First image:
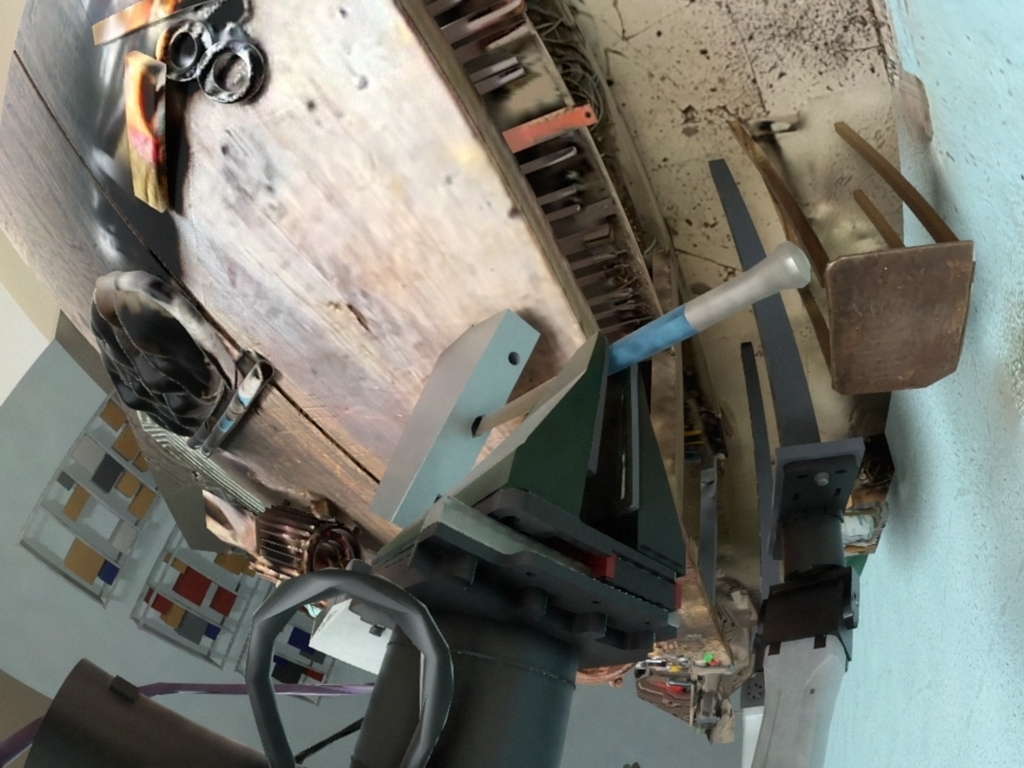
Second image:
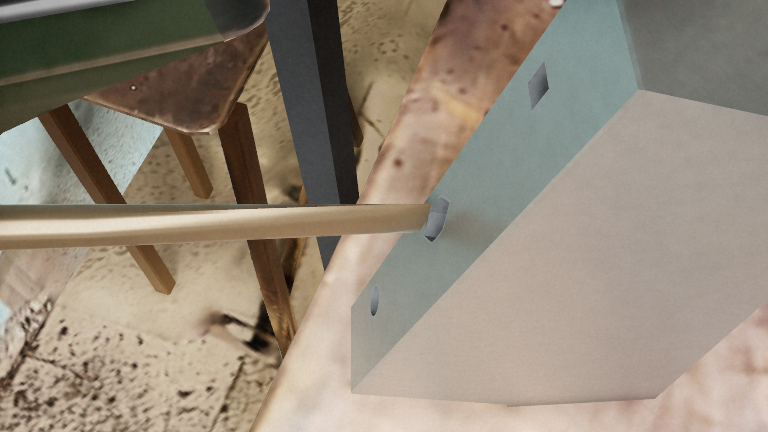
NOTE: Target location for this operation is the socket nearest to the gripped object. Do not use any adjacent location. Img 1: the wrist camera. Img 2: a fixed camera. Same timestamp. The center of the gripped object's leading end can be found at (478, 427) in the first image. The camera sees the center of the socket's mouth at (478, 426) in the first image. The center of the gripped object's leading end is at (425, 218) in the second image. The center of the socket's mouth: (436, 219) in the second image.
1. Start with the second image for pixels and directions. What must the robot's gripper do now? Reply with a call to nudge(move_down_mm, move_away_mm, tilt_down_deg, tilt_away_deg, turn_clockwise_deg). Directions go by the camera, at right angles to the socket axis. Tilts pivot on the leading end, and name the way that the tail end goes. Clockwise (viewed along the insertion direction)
nudge(0.0, 1.9, -9, -4, 0)
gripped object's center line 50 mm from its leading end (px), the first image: (525, 403)
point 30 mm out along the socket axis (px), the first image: (505, 423)
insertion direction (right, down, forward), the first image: [-0.52, 0.13, 0.84]
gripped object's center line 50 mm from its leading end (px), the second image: (192, 223)
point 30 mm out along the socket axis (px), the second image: (305, 201)
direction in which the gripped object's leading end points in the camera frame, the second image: [0.98, -0.02, 0.20]
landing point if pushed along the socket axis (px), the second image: (439, 220)
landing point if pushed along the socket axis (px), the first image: (476, 427)
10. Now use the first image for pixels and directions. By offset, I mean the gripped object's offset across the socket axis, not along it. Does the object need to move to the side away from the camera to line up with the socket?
Yes
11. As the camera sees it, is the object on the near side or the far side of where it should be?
the near side
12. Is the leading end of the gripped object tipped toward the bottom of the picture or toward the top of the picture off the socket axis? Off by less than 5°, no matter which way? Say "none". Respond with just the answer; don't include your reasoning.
down
